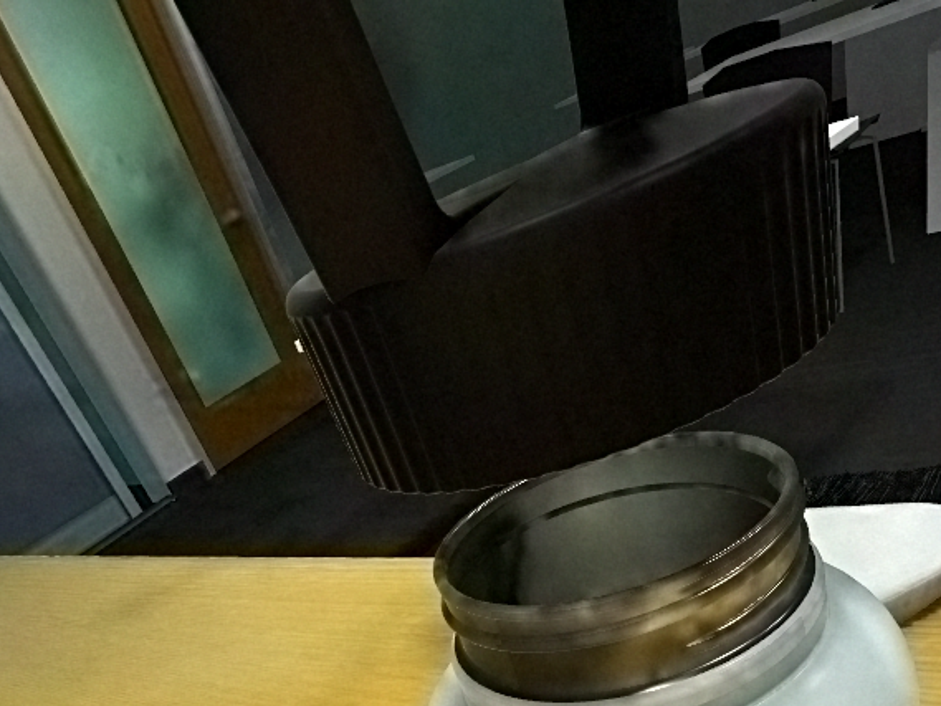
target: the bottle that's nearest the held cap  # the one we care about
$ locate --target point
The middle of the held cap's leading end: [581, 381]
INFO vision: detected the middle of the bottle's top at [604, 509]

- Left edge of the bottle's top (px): [430, 562]
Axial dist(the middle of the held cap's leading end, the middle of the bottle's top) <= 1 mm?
No
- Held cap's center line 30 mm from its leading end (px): [515, 121]
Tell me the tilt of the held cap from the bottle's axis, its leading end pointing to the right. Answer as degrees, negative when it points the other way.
1
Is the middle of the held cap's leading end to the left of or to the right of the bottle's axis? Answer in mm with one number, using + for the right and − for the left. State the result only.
1.1
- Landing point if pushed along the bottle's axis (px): [613, 517]
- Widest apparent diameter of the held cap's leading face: 507 px
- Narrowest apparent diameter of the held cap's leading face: 135 px
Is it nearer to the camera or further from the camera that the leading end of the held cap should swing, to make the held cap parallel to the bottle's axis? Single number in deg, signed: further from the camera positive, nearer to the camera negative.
1
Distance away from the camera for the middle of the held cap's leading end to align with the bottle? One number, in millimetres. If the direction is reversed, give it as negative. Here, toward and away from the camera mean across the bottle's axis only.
3.7
